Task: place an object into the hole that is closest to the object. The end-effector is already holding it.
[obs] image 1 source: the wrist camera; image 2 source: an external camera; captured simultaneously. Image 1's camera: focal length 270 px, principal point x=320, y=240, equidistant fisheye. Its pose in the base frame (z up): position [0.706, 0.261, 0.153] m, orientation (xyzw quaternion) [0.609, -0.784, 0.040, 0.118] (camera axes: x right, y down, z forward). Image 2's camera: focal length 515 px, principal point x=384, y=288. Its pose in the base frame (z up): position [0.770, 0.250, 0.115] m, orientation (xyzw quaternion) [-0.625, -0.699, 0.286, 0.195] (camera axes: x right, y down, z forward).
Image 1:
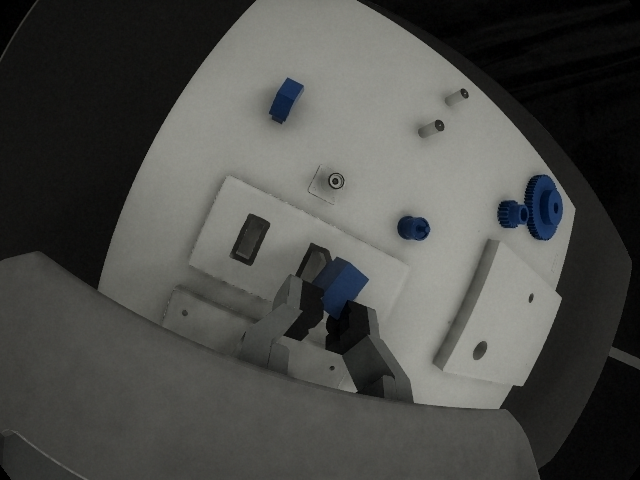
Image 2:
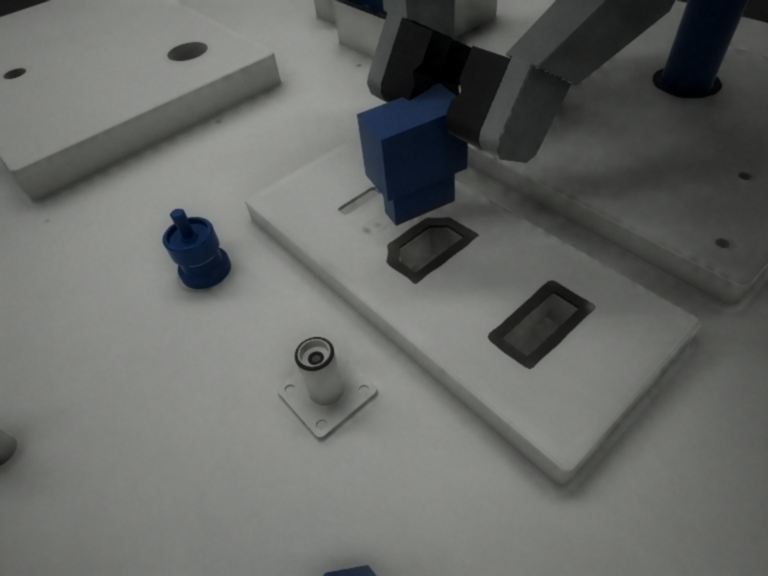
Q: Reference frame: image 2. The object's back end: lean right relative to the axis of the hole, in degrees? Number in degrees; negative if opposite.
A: -1
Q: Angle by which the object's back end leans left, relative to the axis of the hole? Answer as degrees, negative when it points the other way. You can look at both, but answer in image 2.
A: 1
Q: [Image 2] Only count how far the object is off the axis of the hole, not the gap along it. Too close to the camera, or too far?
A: Too far.
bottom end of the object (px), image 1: x=325, y=277
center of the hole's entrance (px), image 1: x=314, y=268
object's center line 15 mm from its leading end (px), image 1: x=334, y=284
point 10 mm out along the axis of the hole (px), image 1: x=318, y=272
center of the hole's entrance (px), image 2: x=427, y=244
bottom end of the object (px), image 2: x=418, y=204
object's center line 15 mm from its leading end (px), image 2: x=414, y=155
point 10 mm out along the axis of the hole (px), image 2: x=426, y=216
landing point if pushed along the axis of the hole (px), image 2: x=419, y=235
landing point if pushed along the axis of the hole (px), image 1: x=320, y=273
